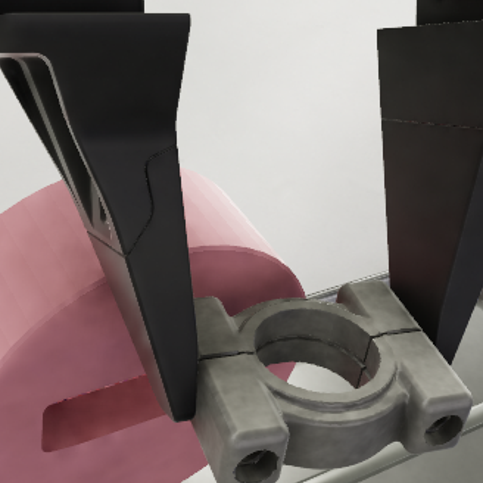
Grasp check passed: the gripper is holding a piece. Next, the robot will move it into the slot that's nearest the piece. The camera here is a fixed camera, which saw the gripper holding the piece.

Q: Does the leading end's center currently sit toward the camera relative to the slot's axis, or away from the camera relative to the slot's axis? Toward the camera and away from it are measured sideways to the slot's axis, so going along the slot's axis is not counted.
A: Toward
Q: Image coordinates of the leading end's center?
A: [272, 310]
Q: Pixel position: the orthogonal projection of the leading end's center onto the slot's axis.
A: [175, 439]
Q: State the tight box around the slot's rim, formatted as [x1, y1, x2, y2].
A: [41, 340, 251, 457]
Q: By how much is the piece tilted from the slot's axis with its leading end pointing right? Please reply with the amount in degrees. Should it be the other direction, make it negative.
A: 7
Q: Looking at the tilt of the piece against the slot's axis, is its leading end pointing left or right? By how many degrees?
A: 7° right
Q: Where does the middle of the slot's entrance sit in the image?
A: [149, 397]
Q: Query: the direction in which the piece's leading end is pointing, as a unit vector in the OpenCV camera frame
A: [-0.33, -0.57, 0.75]
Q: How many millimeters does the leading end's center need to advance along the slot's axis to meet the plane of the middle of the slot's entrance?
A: 13.0 mm
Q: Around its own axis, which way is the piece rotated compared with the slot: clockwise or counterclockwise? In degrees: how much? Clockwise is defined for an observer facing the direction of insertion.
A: 1° clockwise
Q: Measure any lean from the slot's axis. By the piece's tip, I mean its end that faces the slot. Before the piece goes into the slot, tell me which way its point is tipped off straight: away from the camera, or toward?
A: Away
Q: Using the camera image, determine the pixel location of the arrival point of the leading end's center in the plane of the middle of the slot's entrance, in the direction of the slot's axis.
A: [240, 271]
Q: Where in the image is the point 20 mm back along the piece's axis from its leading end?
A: [310, 376]
